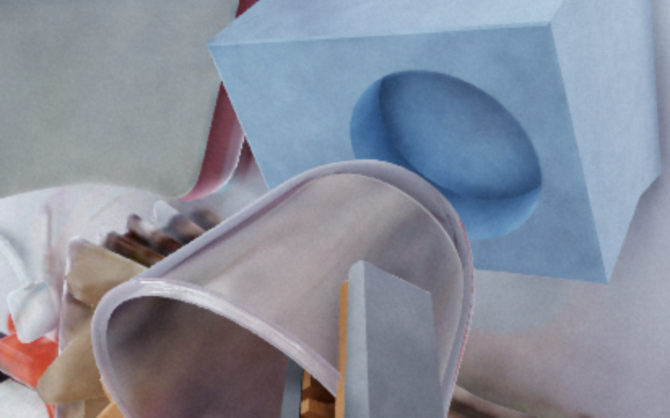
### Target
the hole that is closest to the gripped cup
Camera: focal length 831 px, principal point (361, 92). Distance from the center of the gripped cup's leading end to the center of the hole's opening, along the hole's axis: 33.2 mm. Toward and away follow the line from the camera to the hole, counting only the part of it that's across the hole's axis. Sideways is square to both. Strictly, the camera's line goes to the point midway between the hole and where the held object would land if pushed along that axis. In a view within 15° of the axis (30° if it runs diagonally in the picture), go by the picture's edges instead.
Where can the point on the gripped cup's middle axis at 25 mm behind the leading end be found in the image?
(341, 298)

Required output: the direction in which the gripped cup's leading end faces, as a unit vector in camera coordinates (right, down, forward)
[0.48, -0.51, 0.72]

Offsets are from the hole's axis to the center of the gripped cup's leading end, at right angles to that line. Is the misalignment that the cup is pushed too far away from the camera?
No

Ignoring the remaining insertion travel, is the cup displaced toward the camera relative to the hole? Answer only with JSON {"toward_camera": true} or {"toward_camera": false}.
{"toward_camera": true}

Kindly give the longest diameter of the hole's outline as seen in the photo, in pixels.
208

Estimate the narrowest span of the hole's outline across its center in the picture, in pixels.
148

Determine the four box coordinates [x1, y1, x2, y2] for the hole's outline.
[350, 70, 541, 239]

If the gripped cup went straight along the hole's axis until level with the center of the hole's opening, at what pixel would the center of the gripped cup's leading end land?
(447, 147)

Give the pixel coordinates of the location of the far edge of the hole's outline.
(402, 215)

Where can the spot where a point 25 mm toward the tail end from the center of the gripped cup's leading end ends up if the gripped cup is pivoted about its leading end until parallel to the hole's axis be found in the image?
(343, 300)

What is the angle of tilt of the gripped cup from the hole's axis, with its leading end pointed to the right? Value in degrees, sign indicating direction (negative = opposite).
+1

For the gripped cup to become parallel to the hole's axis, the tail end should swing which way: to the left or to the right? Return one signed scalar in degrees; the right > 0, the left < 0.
+1

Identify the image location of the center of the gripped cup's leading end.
(394, 226)

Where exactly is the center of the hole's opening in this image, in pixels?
(440, 159)

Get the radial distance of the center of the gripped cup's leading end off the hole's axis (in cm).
0.52
